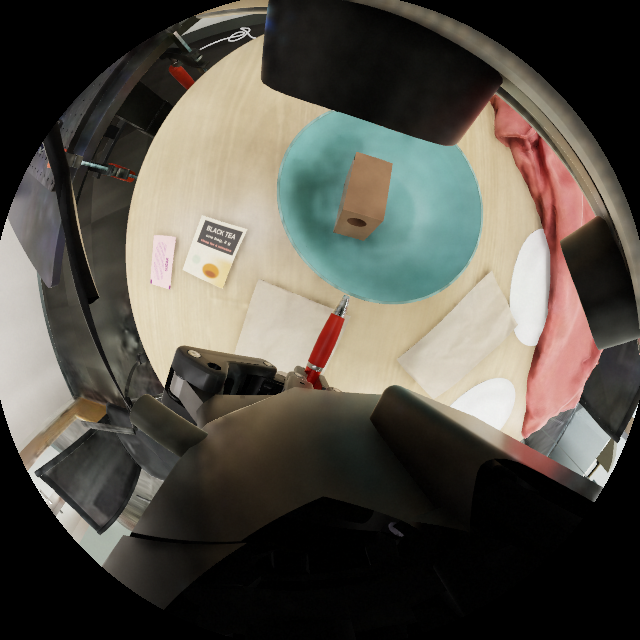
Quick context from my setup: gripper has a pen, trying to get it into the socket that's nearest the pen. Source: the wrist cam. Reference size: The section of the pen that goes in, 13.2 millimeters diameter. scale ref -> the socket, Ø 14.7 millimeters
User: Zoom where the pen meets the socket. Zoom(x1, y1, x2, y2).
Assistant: zoom(300, 150, 500, 350)
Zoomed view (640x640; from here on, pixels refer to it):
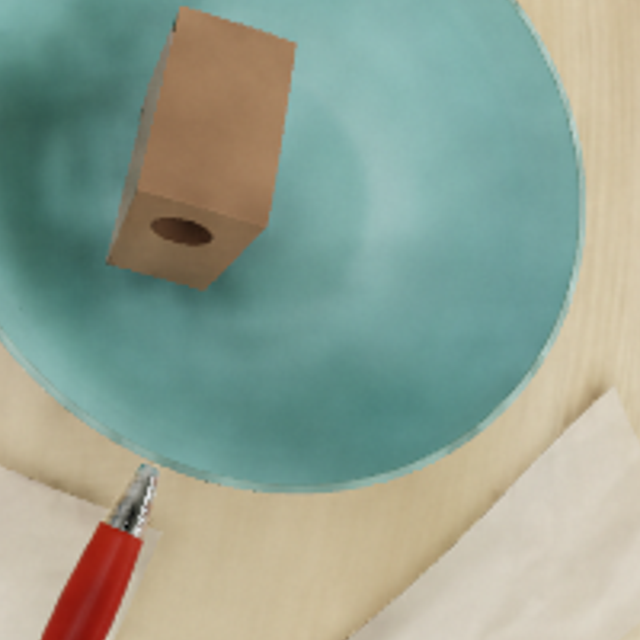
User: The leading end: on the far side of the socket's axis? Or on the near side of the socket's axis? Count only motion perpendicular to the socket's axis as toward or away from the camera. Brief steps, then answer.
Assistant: Leading end at (151, 466), socket at (181, 231)
Gap along the axis ≈ 55.2 mm
Pushed straight in, it lands at (202, 231)
Its miss has a component of 5.2 px to the near side
Scale that way ≈ 1.71 px/mm
Offset = 5.2 / 1.71 = 3.0 mm
Answer: near side
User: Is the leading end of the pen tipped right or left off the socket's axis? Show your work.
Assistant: Leading end at (151, 466)
30 mm back along its center line: (93, 593)
If it were straight, that would be at (119, 602)
The difference has a component of 27.1 px left
At about 4.66 px/mm, that's 27.1 / 4.66 = 5.8 mm
Its tail end leans asin(5.8 / 30) = 11° that way, so its leading end points right
Answer: right
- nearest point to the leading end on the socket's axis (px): (130, 462)
